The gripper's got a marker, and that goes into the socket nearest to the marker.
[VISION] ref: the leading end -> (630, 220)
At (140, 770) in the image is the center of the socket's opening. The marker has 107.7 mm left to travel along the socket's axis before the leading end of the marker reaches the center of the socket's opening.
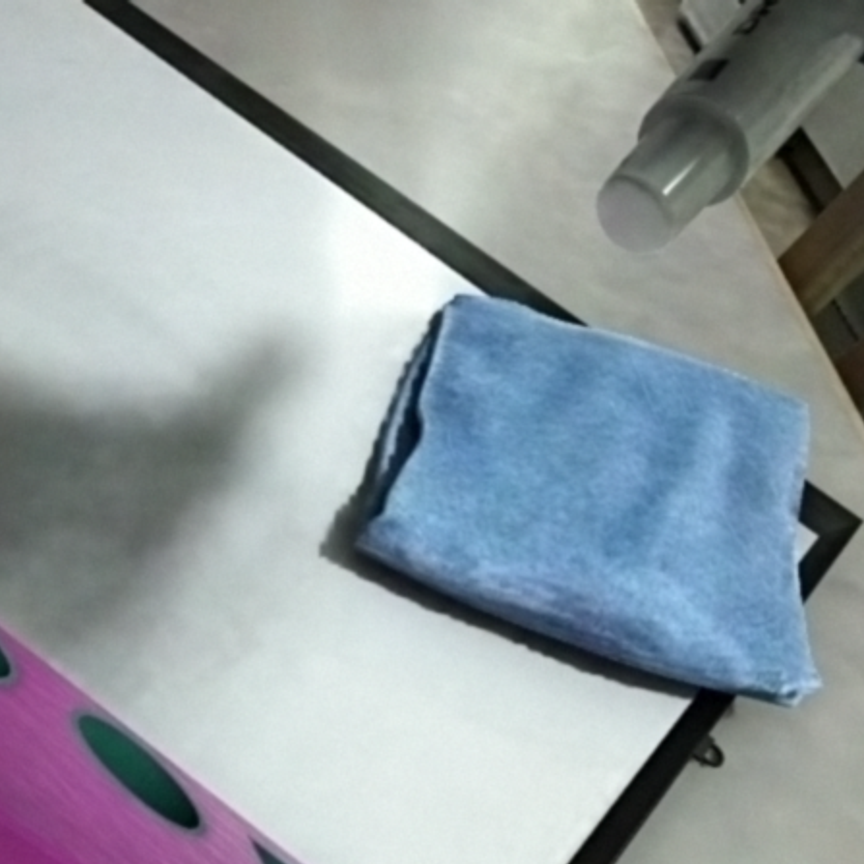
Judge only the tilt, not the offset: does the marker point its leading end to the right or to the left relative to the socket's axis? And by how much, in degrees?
1° right

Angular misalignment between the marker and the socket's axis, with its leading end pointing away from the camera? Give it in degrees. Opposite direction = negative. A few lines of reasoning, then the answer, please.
Leading end at (630, 220)
30 mm back along its center line: (757, 79)
If it were straight, that would be at (763, 78)
The difference has a component of 5.0 px further from the camera
At about 6.57 px/mm, that's 5.0 / 6.57 = 0.8 mm
Its tail end leans asin(0.8 / 30) = 2° that way, so its leading end points nearer to the camera
Answer: -2

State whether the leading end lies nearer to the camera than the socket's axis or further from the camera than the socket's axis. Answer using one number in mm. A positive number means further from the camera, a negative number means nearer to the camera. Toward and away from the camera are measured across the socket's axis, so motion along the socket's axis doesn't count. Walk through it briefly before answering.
Leading end at (630, 220), socket at (140, 770)
Gap along the axis ≈ 107.7 mm
Pushed straight in, it lands at (126, 756)
Its miss has a component of 0.5 px further from the camera
Scale that way ≈ 1.72 px/mm
Offset = 0.5 / 1.72 = 0.3 mm
Answer: 0.3

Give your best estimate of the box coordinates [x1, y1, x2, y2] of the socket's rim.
[78, 715, 199, 828]

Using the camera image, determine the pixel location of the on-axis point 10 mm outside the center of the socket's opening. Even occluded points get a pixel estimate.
(188, 718)

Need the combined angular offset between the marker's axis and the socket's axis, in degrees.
2
